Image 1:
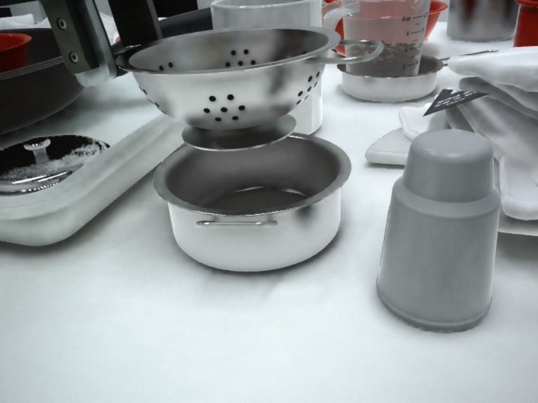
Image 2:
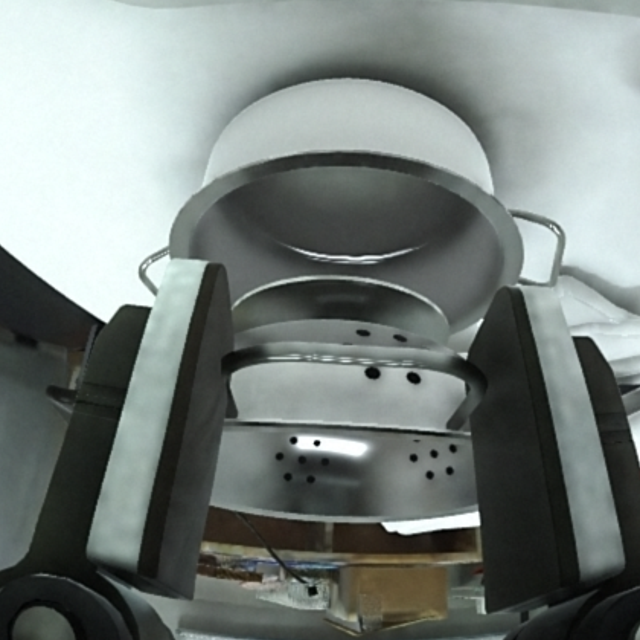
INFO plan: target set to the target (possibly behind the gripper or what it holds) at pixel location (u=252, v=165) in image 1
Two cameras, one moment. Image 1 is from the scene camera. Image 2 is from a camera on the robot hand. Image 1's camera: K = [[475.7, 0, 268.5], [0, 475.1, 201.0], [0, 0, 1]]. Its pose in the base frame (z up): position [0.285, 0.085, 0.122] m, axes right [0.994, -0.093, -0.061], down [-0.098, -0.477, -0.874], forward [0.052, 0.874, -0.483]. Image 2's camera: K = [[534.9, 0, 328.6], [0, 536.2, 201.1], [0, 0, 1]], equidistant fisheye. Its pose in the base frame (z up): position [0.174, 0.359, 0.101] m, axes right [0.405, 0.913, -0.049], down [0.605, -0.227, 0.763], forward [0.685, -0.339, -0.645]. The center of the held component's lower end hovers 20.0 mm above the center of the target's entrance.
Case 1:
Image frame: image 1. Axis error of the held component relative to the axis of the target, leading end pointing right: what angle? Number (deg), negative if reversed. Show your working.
Leading end at (239, 128)
30 mm back along its center line: (231, 67)
If it were straight, that would be at (233, 67)
The difference has a component of 1.5 px left
At about 2.17 px/mm, that's 1.5 / 2.17 = 0.7 mm
Its rear end leans asin(0.7 / 30) = 1° that way, so its leading end points right
Answer: +1

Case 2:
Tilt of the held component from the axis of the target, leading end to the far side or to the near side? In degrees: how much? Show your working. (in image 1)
Leading end at (239, 128)
30 mm back along its center line: (231, 67)
If it were straight, that would be at (233, 67)
The difference has a component of 0.1 px to the far side
At about 0.5 px/mm, that's 0.1 / 0.5 = 0.2 mm
Its rear end leans asin(0.2 / 30) = 0° that way
Answer: 0°
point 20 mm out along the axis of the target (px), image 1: (249, 128)
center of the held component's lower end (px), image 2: (337, 336)
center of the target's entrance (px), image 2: (344, 280)
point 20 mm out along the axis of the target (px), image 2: (342, 344)
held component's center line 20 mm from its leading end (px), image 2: (334, 410)
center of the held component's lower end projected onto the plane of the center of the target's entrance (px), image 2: (340, 271)
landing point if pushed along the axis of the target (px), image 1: (242, 165)
